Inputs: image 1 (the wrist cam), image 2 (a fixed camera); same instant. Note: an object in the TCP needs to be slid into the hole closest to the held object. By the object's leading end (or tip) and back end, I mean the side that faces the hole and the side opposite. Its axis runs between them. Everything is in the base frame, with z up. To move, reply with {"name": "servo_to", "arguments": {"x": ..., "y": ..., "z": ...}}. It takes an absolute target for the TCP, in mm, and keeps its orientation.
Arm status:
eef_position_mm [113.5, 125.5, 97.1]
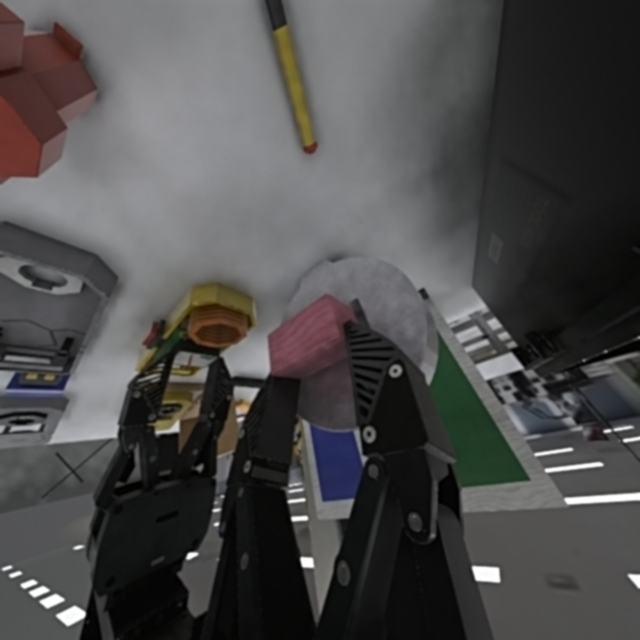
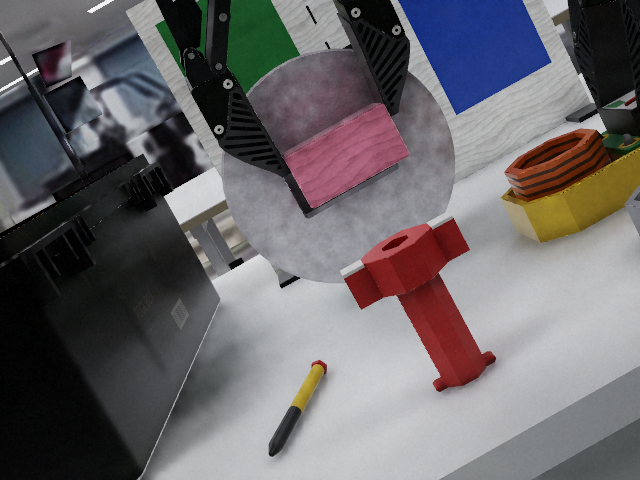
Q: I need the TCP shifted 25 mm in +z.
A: {"name": "servo_to", "arguments": {"x": 113.5, "y": 125.5, "z": 122.1}}
